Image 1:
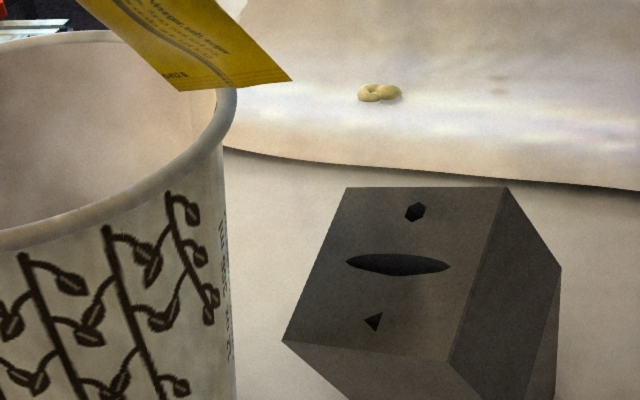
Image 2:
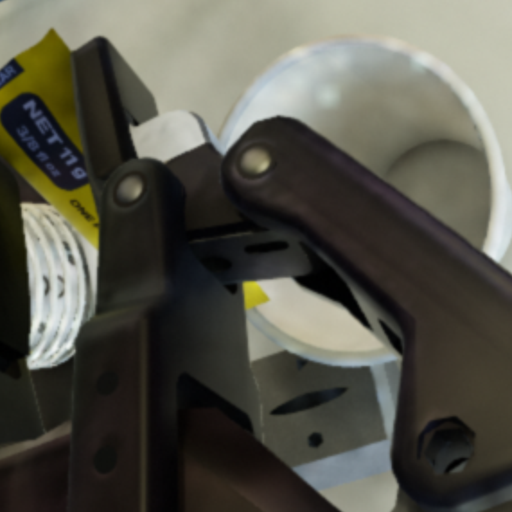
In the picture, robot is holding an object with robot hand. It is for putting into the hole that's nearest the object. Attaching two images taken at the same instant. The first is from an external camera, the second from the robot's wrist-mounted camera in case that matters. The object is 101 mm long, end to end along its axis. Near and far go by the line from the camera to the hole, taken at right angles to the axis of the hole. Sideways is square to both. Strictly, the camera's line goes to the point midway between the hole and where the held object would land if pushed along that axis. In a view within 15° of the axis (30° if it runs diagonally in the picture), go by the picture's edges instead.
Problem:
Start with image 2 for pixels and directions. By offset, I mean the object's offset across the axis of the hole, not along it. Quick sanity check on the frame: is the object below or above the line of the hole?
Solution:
Above

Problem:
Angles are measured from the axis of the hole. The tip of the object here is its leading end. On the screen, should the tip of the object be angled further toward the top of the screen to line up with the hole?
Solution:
Yes

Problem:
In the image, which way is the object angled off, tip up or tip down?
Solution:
Tip down

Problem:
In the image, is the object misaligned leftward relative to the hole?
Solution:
Yes

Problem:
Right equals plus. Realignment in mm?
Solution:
2.6 mm
